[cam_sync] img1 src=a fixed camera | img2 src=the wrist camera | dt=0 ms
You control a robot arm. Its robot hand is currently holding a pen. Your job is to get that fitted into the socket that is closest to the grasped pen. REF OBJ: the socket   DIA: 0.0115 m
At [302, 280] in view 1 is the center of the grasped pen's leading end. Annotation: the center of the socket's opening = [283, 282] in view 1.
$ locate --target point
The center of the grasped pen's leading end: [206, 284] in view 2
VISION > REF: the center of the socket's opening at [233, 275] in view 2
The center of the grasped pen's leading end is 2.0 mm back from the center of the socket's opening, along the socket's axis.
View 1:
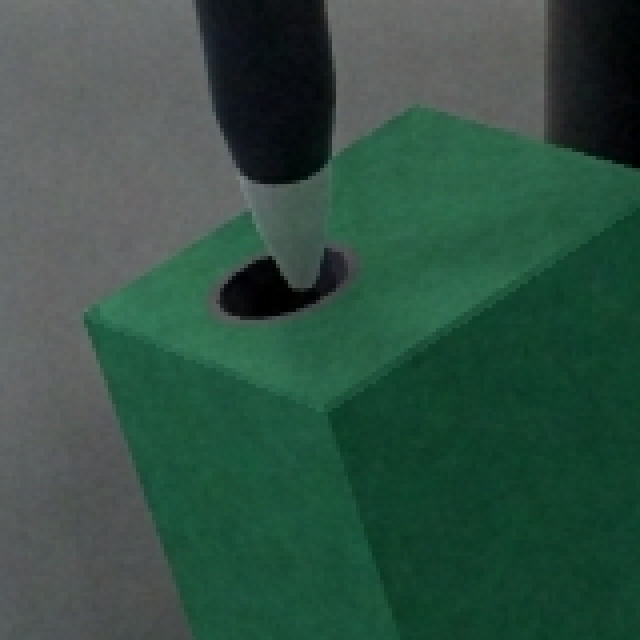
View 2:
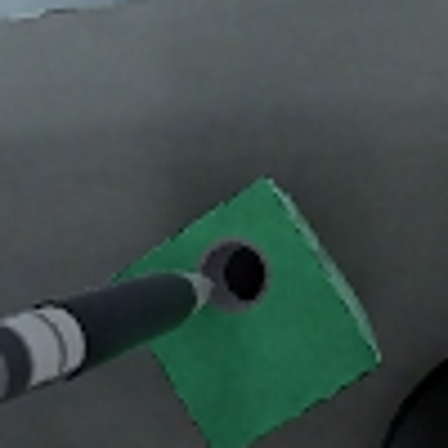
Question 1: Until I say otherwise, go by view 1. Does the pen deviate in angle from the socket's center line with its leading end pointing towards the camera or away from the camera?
away
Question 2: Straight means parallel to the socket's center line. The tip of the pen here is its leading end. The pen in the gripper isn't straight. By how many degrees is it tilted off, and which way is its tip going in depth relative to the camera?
14°, tip away from the camera
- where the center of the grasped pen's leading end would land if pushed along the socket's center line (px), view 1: [308, 300]
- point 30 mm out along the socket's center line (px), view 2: [207, 277]
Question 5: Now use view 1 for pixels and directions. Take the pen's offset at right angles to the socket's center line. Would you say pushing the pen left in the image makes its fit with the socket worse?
No
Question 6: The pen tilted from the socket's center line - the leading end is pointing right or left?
left
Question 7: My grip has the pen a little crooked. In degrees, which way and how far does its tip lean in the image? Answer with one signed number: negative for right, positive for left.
7°
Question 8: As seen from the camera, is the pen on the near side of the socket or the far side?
near
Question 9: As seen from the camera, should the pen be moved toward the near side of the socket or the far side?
far
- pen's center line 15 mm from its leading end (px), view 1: [281, 143]
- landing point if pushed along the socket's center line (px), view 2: [208, 284]
